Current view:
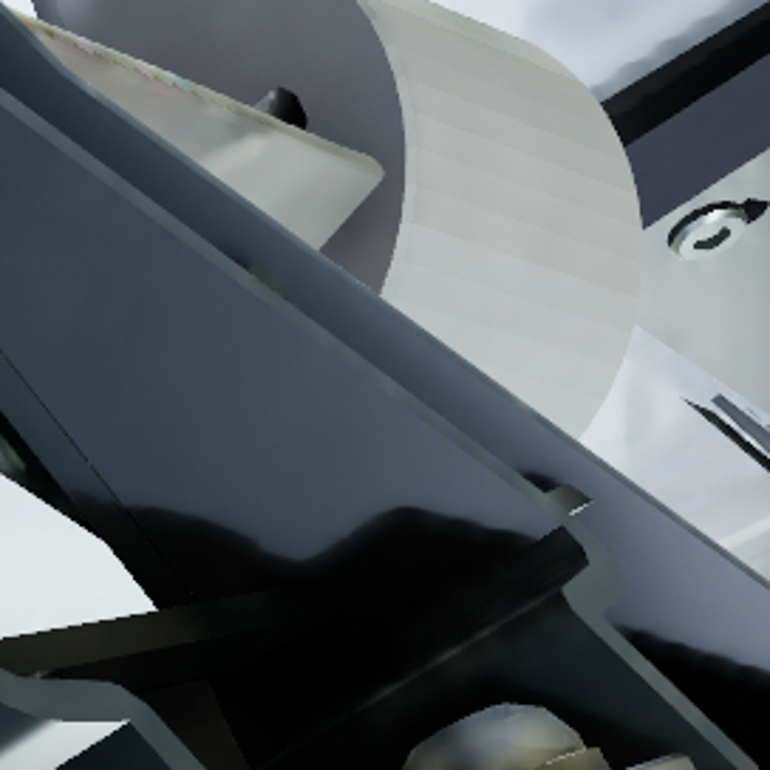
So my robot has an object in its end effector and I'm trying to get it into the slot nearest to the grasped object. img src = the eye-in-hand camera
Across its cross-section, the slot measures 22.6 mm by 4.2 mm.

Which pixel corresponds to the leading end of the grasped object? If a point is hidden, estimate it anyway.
(284, 276)

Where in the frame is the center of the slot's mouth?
(187, 198)

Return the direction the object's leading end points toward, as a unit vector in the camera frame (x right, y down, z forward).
[0.73, 0.30, 0.62]

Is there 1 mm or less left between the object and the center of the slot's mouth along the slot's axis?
Yes

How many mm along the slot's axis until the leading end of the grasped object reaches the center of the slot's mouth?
0.8 mm

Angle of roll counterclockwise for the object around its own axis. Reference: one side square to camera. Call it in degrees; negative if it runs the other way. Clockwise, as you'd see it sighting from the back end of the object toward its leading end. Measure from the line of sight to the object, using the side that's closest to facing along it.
-29

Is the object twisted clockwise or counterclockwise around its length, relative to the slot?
Counterclockwise

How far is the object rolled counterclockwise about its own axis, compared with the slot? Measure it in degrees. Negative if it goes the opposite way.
12

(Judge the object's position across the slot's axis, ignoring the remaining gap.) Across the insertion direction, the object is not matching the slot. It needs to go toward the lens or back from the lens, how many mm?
Back from the lens, 11.2 mm.

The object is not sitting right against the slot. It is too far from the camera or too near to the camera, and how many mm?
Too near to the camera, by 11.2 mm.

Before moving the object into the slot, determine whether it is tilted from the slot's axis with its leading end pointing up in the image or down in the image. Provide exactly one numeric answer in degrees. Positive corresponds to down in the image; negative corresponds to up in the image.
1
